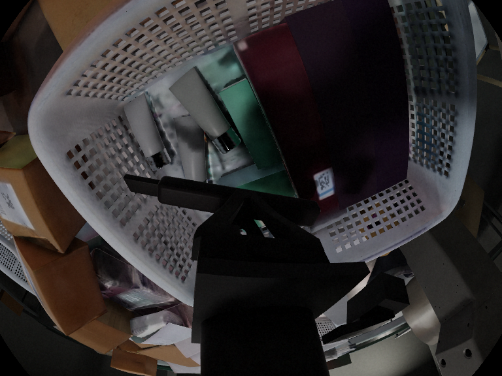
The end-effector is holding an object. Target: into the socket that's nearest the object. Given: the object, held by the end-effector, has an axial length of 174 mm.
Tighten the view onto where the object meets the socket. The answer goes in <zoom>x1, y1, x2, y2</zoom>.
<zoom>250, 100, 440, 290</zoom>
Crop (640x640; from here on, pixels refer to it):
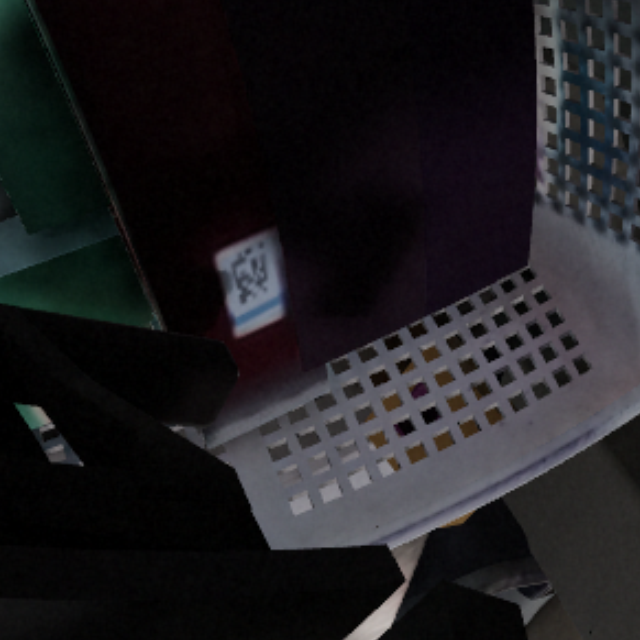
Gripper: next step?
Swing the object's back end 15 deg towards the camera, pivoting on its leading end. Shift the object 11.9 mm away from the camera. Then guide it straight in.
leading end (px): [221, 386]
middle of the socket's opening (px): [419, 412]
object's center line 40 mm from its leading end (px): [93, 367]
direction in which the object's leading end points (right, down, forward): [0.96, 0.17, 0.23]
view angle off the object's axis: 57 deg
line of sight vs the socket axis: 26 deg
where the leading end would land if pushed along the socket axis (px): [441, 415]
